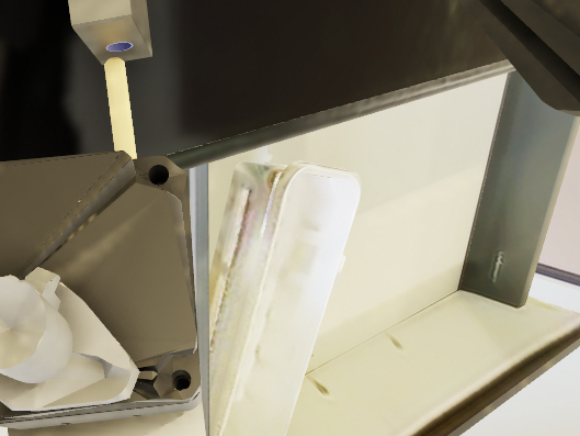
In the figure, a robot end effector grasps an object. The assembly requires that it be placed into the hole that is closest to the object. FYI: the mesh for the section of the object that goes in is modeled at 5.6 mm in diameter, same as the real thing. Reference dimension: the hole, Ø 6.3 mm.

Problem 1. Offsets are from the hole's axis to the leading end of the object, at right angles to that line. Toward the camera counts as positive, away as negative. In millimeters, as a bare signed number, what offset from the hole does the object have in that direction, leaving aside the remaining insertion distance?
-3.3
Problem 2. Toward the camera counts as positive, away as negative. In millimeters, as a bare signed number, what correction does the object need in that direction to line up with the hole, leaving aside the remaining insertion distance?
3.3
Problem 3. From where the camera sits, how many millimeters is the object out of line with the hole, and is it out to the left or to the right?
1.8 mm, to the left
